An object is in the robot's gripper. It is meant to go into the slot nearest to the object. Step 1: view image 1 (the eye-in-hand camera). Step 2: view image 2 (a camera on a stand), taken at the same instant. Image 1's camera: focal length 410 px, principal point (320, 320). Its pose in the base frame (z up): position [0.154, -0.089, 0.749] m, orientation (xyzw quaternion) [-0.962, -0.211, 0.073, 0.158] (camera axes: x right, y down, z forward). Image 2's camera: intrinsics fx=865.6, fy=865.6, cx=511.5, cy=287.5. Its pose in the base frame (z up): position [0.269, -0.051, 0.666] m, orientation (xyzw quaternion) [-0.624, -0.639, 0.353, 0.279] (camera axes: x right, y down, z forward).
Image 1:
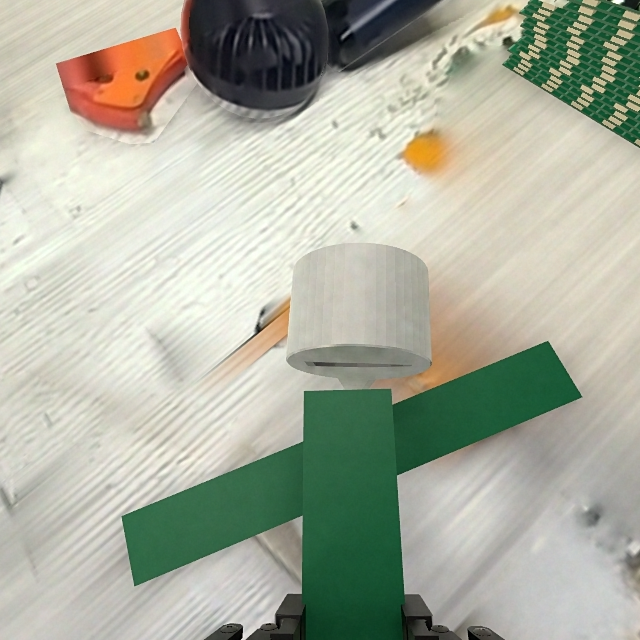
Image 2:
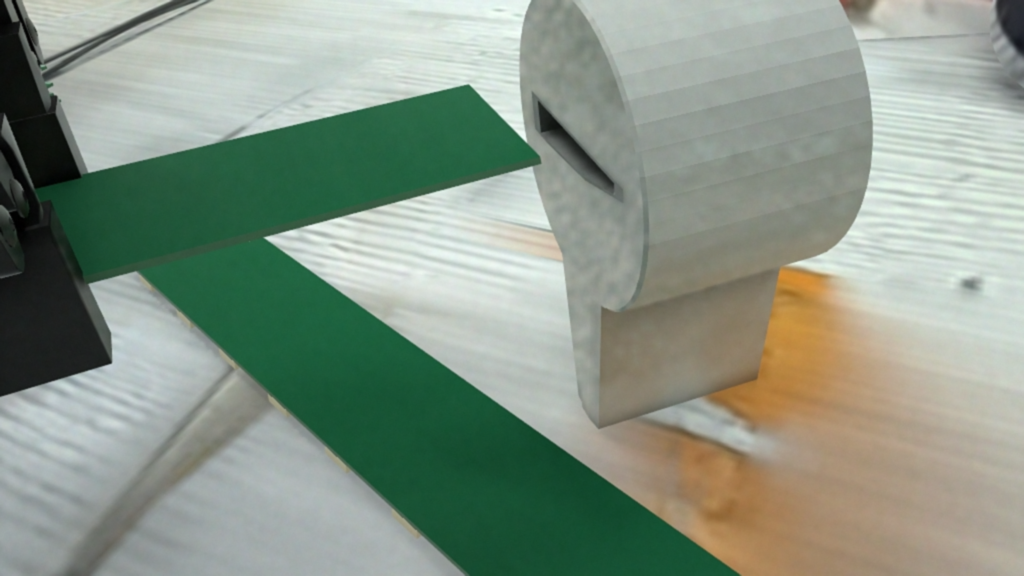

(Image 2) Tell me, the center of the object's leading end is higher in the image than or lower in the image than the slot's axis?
higher
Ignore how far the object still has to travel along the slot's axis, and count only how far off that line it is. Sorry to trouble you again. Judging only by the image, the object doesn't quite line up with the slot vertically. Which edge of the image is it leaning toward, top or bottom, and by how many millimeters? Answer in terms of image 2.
Top, 7 mm
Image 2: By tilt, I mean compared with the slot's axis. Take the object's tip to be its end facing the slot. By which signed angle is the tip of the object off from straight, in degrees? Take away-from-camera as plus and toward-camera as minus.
+3°
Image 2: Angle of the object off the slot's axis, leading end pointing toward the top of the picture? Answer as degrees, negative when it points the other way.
1
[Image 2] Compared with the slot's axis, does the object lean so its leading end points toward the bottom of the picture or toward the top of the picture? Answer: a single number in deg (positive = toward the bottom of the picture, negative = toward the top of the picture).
-1
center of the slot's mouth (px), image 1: (357, 365)
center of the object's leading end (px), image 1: (347, 389)
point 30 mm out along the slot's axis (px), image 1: (355, 449)
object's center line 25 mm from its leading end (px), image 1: (349, 464)
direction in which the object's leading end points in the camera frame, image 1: [0.00, -0.94, 0.34]
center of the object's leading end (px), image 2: (503, 126)
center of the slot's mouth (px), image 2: (573, 154)
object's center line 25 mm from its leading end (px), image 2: (353, 163)
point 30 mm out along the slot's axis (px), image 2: (396, 197)
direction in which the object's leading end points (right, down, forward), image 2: [0.92, -0.28, 0.26]
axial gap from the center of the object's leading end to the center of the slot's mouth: 10 mm
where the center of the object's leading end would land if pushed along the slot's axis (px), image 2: (563, 112)
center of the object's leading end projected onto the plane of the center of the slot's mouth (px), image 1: (348, 361)
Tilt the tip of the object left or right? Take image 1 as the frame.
Right
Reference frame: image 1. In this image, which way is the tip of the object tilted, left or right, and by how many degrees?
Left, 3 degrees
